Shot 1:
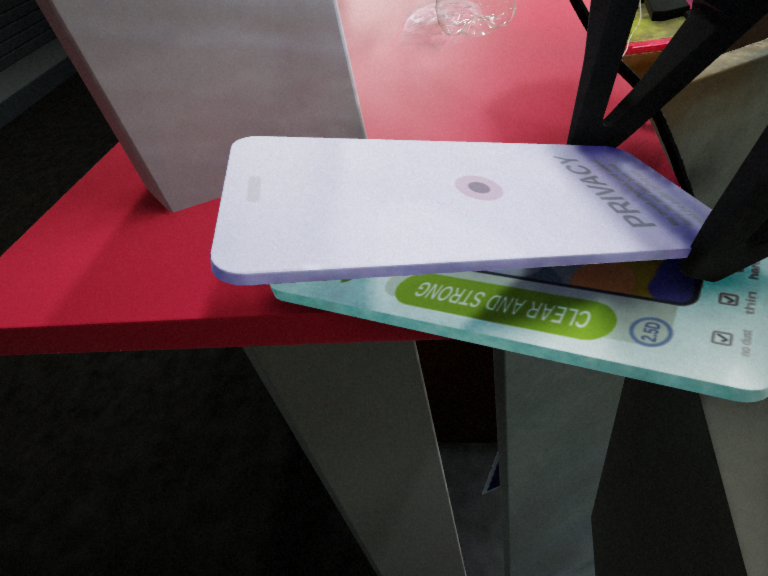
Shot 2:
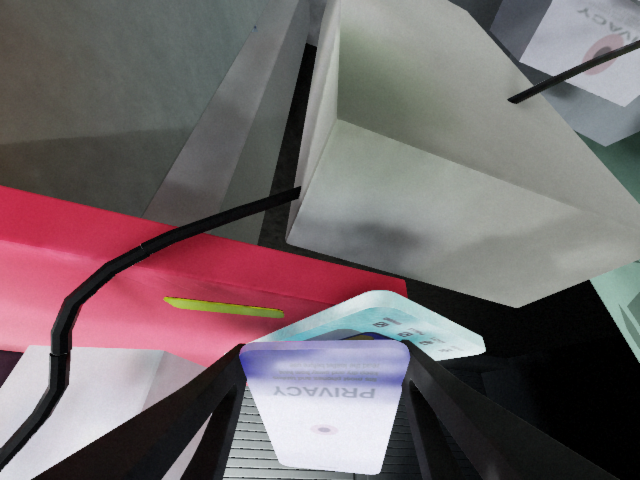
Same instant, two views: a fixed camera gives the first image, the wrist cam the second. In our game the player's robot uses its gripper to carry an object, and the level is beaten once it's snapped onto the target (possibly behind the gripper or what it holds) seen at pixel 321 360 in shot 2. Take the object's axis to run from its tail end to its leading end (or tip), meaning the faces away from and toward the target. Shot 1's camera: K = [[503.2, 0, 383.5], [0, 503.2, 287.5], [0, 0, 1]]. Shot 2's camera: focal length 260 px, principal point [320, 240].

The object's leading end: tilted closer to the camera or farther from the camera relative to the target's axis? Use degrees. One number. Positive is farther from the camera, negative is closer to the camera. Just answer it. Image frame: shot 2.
19
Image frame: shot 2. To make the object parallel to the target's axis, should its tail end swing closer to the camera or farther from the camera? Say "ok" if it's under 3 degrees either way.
farther
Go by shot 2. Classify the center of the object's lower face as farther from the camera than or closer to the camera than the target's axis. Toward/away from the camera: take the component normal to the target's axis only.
farther
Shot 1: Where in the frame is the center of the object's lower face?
[476, 199]
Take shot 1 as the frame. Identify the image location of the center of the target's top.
[508, 253]
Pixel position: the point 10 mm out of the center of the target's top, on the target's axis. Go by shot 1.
[508, 230]
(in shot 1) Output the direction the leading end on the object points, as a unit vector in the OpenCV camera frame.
[-0.13, 0.76, 0.64]
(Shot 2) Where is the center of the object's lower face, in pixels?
[325, 421]
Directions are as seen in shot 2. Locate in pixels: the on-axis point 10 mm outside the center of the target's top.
[320, 380]
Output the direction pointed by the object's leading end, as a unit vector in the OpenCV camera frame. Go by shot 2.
[0.06, -0.58, 0.81]
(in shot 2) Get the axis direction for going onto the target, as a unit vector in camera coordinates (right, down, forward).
[0.06, -0.81, 0.58]
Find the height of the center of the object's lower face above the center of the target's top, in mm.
27.5
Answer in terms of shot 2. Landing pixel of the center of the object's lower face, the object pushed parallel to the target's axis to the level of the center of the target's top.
[327, 364]
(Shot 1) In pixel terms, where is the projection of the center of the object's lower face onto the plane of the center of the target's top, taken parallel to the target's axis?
[481, 267]
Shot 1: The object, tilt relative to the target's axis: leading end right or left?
left
